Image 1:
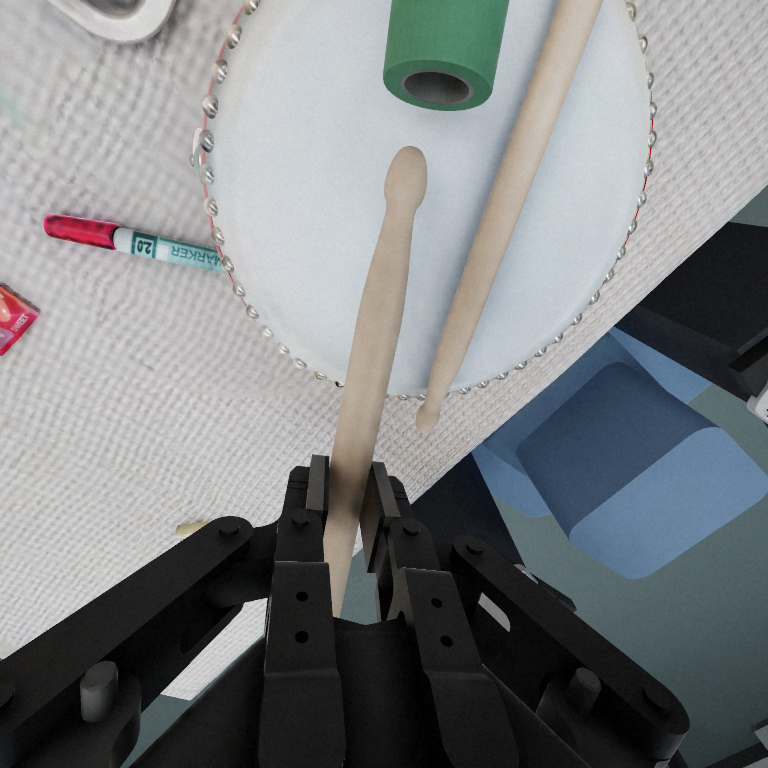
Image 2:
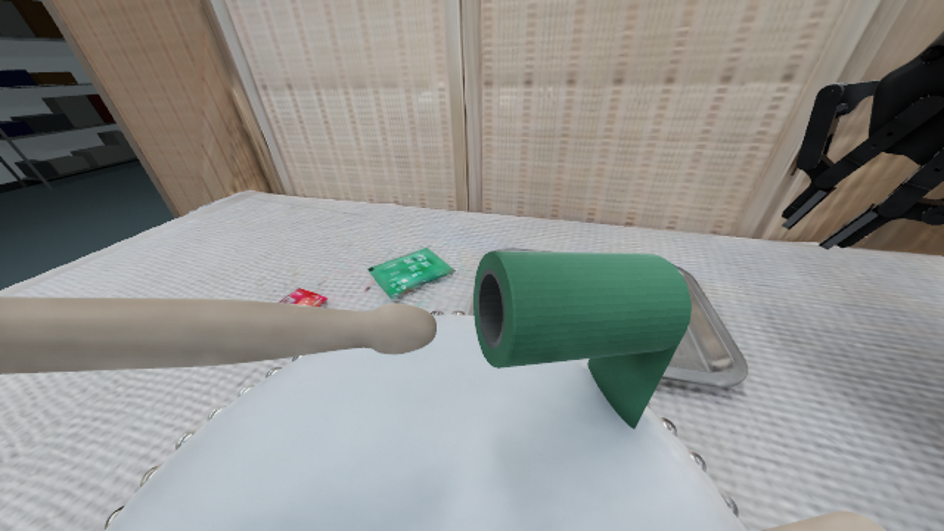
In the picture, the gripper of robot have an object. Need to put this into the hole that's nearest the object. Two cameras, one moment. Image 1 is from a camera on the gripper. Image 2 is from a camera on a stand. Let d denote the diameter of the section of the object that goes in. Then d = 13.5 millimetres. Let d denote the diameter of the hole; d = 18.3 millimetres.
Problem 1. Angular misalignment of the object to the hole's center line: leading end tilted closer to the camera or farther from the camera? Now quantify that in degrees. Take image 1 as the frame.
Farther, 1°
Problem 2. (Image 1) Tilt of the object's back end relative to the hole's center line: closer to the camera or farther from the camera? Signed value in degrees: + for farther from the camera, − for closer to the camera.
-1
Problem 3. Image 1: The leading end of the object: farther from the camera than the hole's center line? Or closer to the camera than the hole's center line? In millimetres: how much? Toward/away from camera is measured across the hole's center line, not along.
Farther, 8 mm
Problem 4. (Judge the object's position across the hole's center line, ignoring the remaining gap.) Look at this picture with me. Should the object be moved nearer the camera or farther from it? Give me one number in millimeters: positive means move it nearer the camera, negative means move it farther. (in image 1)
+8 mm
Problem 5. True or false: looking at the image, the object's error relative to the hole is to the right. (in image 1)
False
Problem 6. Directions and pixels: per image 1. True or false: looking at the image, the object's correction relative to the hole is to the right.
True
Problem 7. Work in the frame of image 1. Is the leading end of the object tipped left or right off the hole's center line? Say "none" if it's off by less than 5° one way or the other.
none
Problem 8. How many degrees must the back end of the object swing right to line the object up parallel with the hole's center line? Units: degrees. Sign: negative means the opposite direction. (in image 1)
3
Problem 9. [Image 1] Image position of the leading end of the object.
(412, 147)
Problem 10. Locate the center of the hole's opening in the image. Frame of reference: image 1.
(436, 88)
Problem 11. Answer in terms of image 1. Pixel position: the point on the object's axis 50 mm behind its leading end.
(381, 309)
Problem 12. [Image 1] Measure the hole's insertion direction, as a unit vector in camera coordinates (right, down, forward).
[0.14, -0.95, -0.28]
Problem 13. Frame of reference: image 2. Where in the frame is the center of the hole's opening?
(489, 308)
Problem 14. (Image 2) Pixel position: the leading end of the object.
(436, 327)
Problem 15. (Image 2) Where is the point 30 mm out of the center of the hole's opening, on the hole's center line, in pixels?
(371, 313)
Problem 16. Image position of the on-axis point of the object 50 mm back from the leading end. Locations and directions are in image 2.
(225, 331)
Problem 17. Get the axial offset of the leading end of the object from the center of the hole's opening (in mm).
13 mm
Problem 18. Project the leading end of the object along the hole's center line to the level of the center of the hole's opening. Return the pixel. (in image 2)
(481, 325)
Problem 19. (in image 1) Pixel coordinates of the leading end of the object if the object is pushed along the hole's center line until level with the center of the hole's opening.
(420, 98)
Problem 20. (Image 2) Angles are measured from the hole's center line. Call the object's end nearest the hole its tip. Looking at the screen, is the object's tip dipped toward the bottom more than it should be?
Yes
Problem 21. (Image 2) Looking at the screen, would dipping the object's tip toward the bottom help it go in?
No
